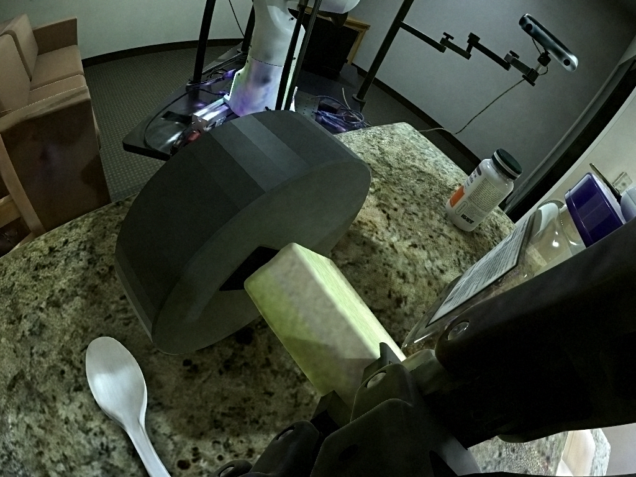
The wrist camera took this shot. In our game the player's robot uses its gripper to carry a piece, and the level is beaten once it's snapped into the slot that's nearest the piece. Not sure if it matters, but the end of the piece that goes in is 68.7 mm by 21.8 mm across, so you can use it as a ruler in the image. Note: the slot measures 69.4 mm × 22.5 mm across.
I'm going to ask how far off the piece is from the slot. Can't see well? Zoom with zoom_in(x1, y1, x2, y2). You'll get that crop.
zoom_in(170, 100, 440, 370)
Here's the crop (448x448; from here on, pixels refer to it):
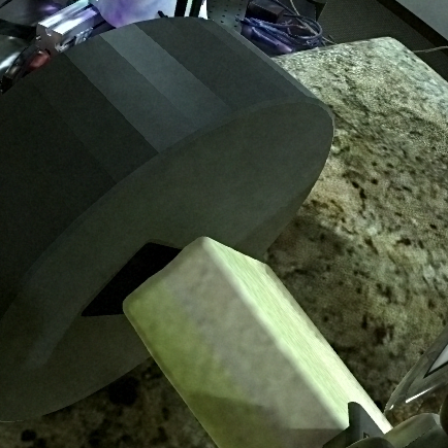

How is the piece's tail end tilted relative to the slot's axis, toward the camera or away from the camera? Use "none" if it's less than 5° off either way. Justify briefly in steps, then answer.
If it were straight, the piece would be seen about 77° from end-on
It's seen about 77° from end-on
Its tail end leans 77 - 77 = 0°
Final answer: none

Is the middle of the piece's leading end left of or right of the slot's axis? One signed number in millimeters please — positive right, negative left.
7.9

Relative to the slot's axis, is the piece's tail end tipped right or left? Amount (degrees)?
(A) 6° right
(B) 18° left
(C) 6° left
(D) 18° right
C

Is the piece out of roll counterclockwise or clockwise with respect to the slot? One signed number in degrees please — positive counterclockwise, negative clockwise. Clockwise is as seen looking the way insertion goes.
-2

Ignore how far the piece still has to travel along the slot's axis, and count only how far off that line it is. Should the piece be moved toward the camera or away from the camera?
away from the camera

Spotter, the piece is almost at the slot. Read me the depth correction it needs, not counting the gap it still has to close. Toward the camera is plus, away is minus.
-7.6 mm

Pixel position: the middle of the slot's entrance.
(174, 284)

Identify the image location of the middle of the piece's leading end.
(208, 276)

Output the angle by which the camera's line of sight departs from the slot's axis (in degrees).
74

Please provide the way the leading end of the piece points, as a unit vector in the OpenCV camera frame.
[-0.59, -0.77, 0.25]

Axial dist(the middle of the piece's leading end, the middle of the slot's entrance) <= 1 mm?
No

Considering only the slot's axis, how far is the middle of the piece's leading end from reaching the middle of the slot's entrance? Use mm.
6.6 mm

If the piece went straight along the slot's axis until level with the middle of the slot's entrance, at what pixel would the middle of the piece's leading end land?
(191, 257)

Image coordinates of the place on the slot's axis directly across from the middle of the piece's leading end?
(190, 302)
